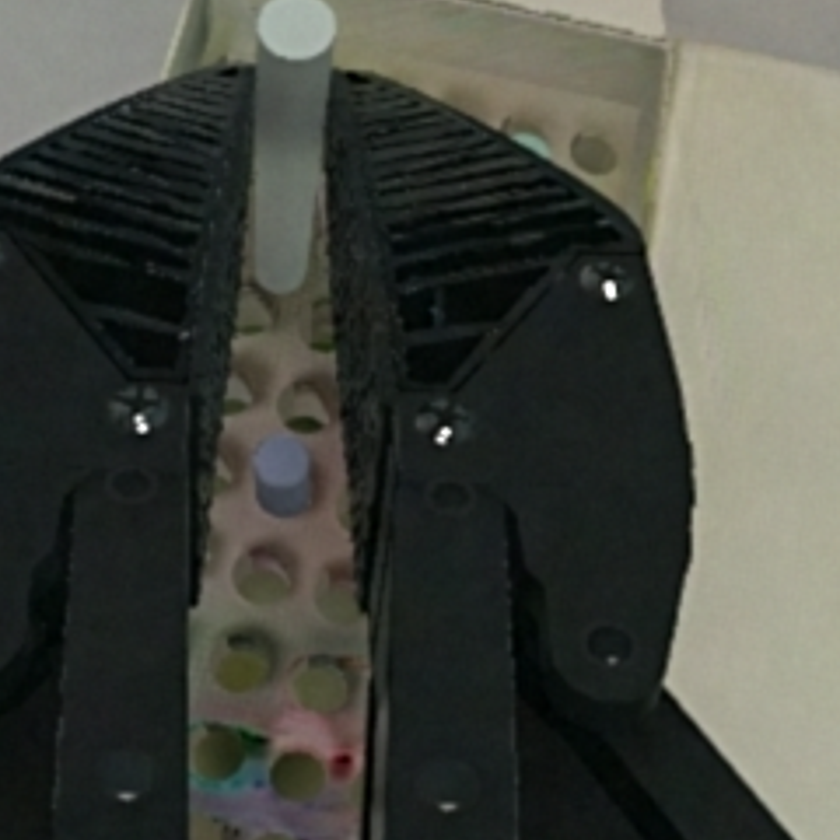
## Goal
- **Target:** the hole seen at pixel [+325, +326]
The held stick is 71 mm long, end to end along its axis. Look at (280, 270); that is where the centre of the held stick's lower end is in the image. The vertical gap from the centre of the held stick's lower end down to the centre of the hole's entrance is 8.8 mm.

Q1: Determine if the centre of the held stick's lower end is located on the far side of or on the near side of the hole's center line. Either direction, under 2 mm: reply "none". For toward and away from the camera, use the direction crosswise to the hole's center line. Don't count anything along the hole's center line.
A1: far side
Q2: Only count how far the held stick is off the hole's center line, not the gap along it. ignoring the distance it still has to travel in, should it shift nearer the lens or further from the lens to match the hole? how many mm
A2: nearer the lens, 6 mm
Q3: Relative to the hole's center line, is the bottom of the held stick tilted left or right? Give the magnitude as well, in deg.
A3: left, 2°
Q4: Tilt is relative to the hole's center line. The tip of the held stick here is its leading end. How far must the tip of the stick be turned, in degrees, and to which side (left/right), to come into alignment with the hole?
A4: 2 degrees, right
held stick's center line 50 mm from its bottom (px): (290, 114)
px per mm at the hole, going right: 6.4
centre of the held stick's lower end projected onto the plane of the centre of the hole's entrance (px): (280, 291)
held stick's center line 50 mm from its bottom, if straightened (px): (277, 116)
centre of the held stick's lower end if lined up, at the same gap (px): (326, 306)
